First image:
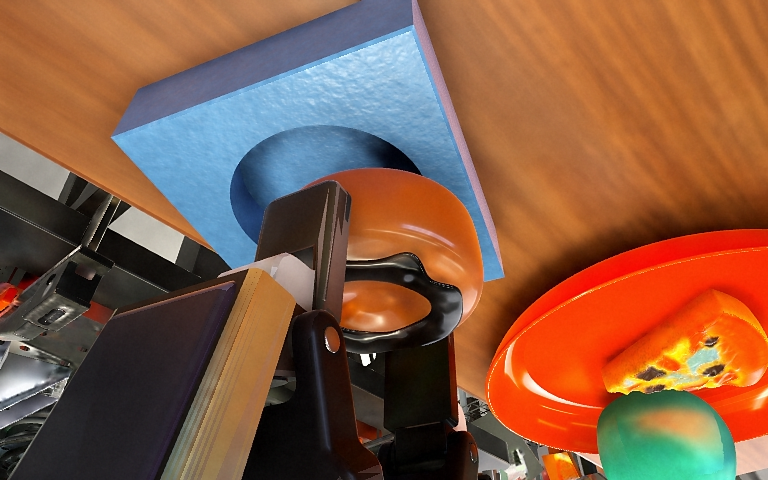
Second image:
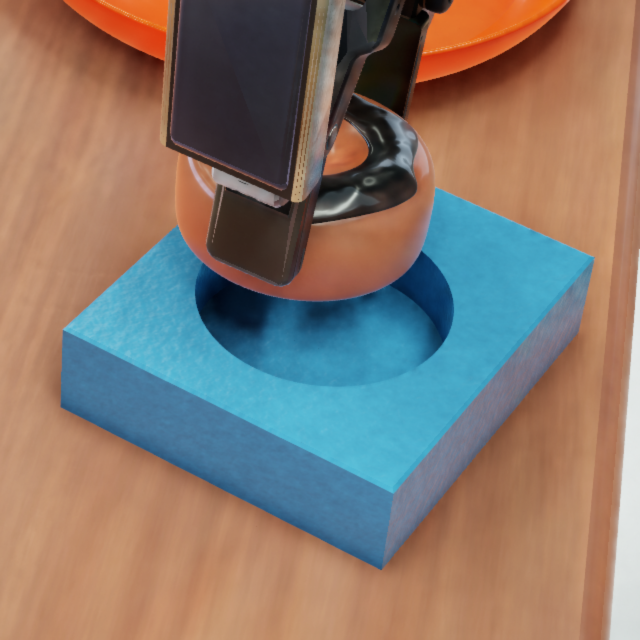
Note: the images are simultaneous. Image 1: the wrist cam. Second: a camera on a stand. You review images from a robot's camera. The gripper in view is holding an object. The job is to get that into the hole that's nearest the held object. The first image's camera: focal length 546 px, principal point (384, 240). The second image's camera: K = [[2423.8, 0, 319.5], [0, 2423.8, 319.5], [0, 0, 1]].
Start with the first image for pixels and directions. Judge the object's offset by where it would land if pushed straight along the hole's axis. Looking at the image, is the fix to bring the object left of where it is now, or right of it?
The fix is to bring it left.

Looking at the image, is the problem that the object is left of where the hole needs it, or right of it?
It's right of it.

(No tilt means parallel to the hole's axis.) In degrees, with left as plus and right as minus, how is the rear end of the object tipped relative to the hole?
-2°

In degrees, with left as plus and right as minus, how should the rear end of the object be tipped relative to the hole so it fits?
+2°

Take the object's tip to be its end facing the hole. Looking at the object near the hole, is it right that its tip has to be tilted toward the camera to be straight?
No

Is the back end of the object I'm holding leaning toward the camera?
No.
